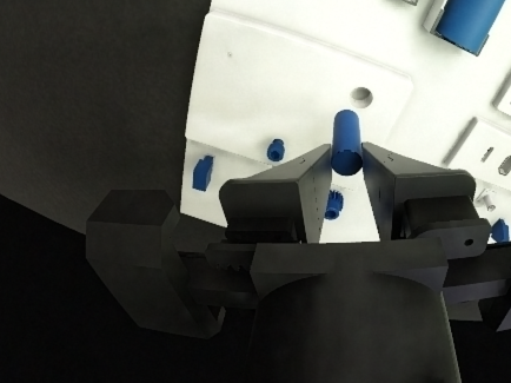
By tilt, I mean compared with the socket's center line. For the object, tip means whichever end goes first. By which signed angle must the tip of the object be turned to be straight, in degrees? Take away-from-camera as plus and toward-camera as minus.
-4°
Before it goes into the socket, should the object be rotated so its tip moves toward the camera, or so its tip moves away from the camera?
It should be rotated so its tip moves toward the camera.
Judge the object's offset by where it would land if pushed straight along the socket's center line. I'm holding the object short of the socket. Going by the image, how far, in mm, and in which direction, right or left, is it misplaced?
10.7 mm, left
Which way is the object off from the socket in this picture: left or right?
left
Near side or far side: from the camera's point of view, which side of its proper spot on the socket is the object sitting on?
Far side
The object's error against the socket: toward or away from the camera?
Away
